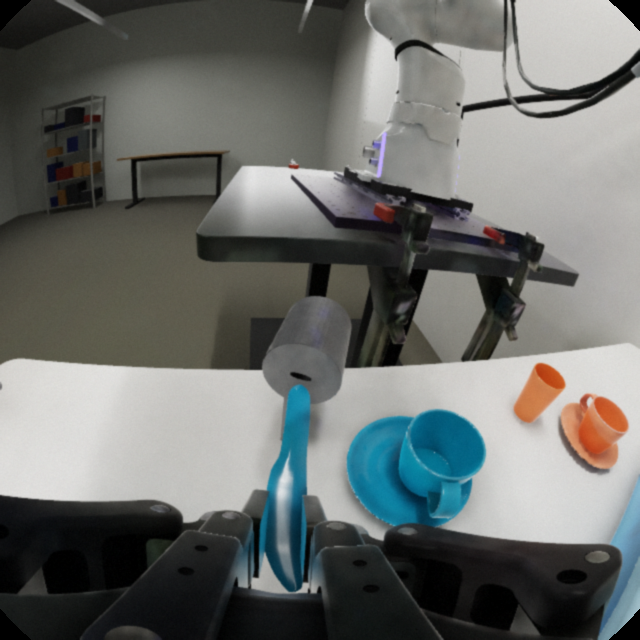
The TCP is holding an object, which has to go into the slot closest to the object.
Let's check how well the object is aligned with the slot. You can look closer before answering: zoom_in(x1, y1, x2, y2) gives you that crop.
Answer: zoom_in(200, 340, 330, 470)
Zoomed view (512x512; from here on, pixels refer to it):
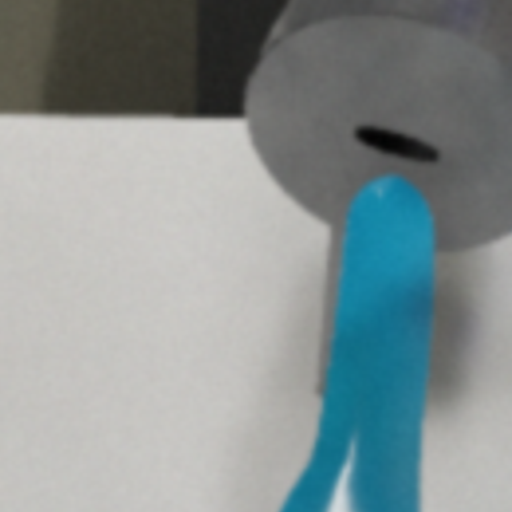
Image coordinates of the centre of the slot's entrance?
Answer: (396, 144)
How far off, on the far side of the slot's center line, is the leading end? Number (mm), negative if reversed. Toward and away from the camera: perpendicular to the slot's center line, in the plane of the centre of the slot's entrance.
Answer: -4.2
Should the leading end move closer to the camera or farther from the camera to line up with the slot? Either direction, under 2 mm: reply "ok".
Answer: Farther
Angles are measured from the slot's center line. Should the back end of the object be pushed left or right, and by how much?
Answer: Left, 9°
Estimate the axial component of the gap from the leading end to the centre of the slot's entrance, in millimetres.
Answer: 11.2
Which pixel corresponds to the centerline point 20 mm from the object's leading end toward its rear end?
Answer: (383, 292)
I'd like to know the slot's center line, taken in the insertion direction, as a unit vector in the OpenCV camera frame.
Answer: [0.18, -0.52, 0.84]
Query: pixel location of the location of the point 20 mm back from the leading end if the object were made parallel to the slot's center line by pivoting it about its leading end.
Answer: (357, 288)
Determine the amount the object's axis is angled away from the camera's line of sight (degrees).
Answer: 46
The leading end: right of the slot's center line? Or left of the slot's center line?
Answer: Right
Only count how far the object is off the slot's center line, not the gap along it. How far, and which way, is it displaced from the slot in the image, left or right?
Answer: 1.3 mm right
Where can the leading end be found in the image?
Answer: (394, 180)
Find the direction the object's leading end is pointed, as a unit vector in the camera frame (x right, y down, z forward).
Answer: [0.02, -0.54, 0.84]
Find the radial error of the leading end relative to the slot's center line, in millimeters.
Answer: 4.5
